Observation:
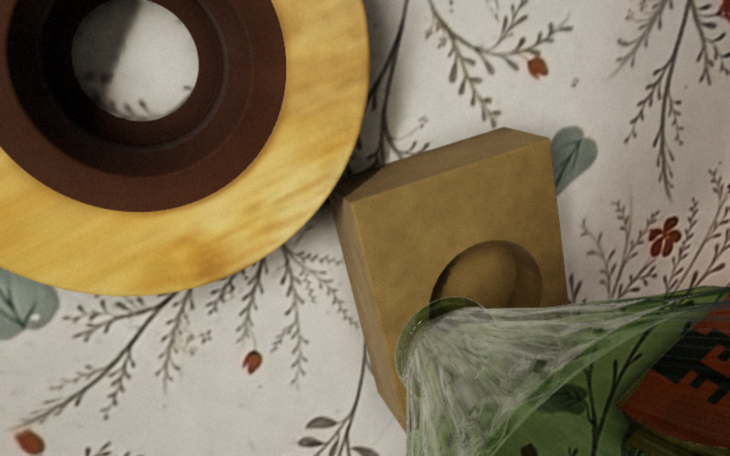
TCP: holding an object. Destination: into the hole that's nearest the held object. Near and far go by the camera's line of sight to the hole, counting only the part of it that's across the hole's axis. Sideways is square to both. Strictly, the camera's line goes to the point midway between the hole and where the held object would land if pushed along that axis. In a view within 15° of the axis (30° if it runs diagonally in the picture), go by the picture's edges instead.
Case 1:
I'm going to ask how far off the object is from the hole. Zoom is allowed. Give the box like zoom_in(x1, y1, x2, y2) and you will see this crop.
zoom_in(200, 46, 610, 456)
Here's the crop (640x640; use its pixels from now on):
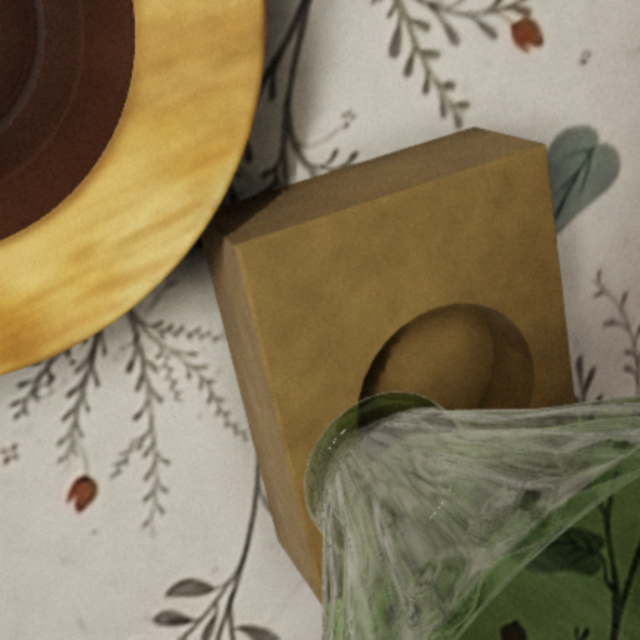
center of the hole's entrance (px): [448, 398]
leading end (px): [382, 470]
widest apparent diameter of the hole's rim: 200 px
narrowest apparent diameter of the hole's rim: 160 px
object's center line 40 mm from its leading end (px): [513, 601]
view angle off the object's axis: 38°
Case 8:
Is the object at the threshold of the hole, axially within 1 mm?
no
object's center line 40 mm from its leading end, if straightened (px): [514, 603]
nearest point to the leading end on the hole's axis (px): [464, 410]
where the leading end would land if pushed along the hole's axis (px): [369, 457]
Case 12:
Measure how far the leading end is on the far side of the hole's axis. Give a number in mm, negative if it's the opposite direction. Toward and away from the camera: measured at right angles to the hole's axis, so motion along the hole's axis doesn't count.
-4.8
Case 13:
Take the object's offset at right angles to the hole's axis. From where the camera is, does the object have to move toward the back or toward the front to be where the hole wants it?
back
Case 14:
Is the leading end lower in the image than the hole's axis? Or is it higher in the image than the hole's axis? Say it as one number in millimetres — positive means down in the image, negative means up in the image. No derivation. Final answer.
17.2
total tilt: 0°
